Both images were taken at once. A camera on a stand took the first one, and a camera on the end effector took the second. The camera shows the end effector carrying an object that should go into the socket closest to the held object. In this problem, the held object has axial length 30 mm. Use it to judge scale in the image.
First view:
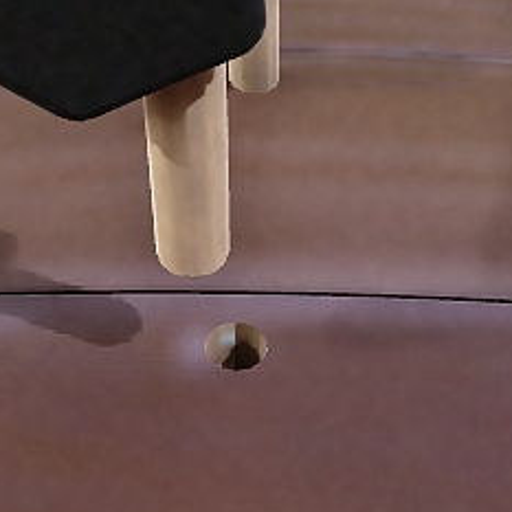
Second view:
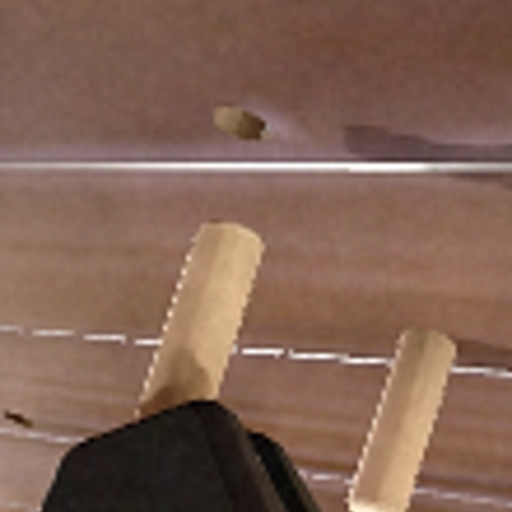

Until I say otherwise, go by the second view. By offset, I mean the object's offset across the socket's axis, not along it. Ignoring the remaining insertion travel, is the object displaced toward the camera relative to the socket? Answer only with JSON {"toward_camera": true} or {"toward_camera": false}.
{"toward_camera": true}

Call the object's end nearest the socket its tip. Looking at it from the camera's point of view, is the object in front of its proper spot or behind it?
front

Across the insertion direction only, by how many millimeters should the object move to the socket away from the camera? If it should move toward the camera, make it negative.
+2.2 mm

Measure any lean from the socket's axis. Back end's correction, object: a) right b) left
b

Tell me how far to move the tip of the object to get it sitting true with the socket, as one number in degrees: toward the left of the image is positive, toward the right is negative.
-2°

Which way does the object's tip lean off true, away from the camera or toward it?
Toward

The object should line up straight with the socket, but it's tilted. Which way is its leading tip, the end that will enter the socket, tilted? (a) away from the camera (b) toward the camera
b

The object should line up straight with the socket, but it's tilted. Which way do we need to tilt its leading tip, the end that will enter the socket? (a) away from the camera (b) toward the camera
a

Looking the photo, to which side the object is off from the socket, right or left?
Right

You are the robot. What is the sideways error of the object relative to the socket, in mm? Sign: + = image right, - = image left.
+2.5 mm
